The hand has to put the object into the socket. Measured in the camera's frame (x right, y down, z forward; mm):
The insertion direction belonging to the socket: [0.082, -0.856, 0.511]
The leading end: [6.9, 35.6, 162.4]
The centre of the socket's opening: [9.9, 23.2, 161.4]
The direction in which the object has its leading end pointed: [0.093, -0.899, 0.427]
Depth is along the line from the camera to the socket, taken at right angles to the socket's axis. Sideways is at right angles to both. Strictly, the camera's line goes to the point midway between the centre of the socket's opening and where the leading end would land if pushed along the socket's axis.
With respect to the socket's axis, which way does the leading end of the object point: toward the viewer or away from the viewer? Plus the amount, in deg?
5 degrees toward
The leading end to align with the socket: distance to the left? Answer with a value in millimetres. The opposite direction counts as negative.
-2.3
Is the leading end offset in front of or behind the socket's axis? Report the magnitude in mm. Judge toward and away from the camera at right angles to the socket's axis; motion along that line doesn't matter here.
7.2 mm behind
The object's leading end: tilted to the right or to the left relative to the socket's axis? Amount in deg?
1 degree right
